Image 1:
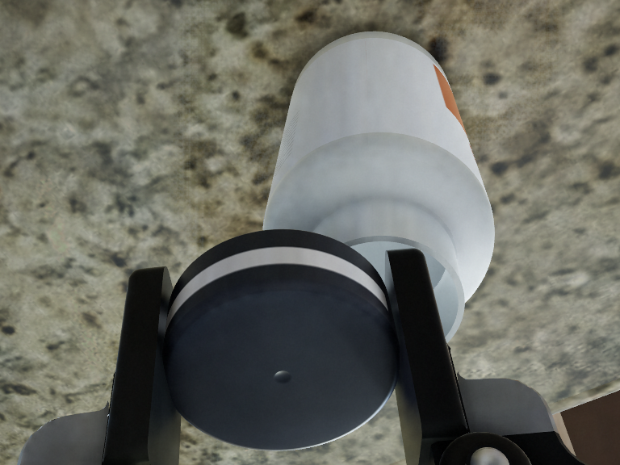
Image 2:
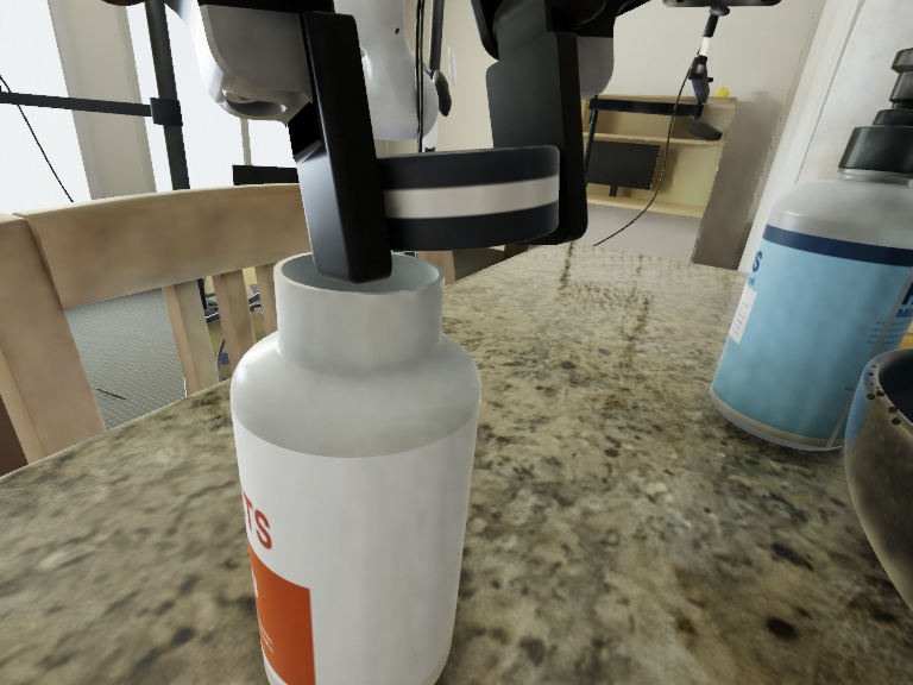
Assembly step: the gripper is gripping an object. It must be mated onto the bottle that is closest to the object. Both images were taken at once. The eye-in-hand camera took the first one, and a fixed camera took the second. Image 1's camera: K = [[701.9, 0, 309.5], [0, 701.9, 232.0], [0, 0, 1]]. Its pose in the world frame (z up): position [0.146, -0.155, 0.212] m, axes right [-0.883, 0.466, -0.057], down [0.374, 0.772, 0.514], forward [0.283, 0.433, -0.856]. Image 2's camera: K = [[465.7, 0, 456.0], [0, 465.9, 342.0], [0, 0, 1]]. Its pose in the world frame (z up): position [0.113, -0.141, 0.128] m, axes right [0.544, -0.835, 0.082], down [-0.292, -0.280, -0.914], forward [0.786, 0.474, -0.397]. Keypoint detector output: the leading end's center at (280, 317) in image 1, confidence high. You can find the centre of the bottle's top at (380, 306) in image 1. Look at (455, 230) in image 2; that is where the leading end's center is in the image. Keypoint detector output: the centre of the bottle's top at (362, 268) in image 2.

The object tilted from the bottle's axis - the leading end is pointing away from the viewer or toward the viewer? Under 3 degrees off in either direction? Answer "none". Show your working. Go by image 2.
Leading end at (455, 230)
10 mm back along its center line: (452, 176)
If it were straight, that would be at (460, 177)
The difference has a component of 0.1 px away from the viewer
At about 0.59 px/mm, that's 0.1 / 0.59 = 0.2 mm
Its back end leans asin(0.2 / 10) = 1° that way, so its leading end points toward the viewer
Answer: none

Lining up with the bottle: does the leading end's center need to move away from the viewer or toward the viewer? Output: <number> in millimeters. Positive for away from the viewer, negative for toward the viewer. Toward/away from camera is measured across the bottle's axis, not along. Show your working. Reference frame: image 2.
Image 2: leading end at (455, 230), bottle at (362, 268)
Image 1: leading end at (280, 317), bottle at (380, 306)
Let g be the gap along the axis, d the offset away from image 2's camera, and s the offset to the right in image 2
s ≈ 17.7 mm
In image 2 it looks 8.2 mm out along the axis: 0.97 g + 0.26 d - 0.03 s = 8.2
In image 1 it looks 1.3 mm out along the axis: 0.6 g + 0.69 d - 0.39 s = 1.3
Solving: g = 7.6 mm, d = 5.3 mm
Answer: -5.3

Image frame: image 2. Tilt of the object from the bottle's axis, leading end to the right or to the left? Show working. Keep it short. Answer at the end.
Leading end at (455, 230)
10 mm back along its center line: (452, 176)
If it were straight, that would be at (460, 177)
The difference has a component of 7.3 px to the left
At about 5.24 px/mm, that's 7.3 / 5.24 = 1.4 mm
Its back end leans asin(1.4 / 10) = 8° that way, so its leading end points to the right
Answer: right

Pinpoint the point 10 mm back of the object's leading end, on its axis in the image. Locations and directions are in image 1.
(281, 357)

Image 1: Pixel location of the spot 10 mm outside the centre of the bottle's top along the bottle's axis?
(381, 340)

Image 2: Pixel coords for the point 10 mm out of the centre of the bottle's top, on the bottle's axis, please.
(362, 215)

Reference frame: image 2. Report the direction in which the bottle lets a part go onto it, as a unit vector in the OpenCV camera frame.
[-0.08, 0.91, 0.40]

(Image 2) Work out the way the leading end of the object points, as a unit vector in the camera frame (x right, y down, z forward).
[0.06, 0.92, 0.39]

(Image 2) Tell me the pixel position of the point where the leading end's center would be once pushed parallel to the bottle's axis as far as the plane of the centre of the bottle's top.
(452, 267)

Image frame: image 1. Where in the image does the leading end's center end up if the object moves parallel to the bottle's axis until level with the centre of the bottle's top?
(283, 293)

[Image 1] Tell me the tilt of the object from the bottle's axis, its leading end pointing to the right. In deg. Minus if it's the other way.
-7

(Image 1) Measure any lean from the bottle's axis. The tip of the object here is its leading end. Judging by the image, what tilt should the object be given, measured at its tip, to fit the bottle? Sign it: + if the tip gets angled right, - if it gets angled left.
7°

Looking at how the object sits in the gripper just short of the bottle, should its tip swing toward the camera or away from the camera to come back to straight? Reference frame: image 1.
Its tip should swing 4° away from the camera.

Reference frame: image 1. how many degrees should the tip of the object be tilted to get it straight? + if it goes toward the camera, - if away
-4°
